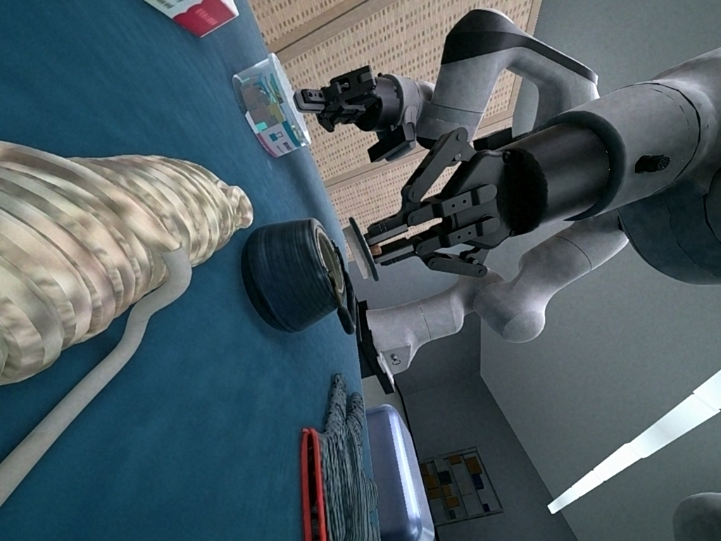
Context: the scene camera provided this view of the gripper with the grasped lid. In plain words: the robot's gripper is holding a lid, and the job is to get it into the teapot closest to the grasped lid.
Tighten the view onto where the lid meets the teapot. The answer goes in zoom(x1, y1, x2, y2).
zoom(300, 230, 400, 330)
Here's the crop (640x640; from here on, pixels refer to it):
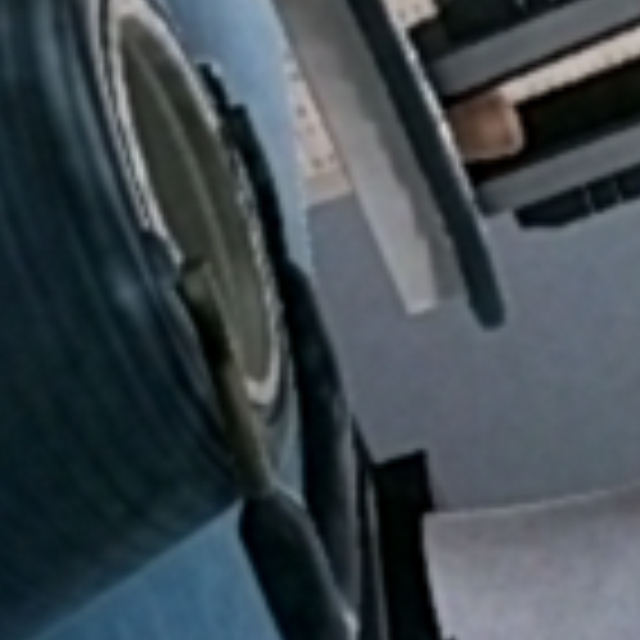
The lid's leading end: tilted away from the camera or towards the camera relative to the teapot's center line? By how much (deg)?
6° towards
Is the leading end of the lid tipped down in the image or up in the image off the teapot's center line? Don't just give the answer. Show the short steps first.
Leading end at x=337, y=155
10 mm back along its center line: x=403, y=127
If it were straight, that would be at x=405, y=132
The difference has a component of 5.5 px up in the image
At about 7.28 px/mm, that's 5.5 / 7.28 = 0.8 mm
Its back end leans asin(0.8 / 10) = 5° that way, so its leading end points down in the image
So: Down
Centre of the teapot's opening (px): x=201, y=194
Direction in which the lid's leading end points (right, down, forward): [-0.92, 0.40, 0.00]
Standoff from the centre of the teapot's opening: 19.0 mm
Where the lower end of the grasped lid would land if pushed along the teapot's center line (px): x=210, y=200
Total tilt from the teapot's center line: 7°
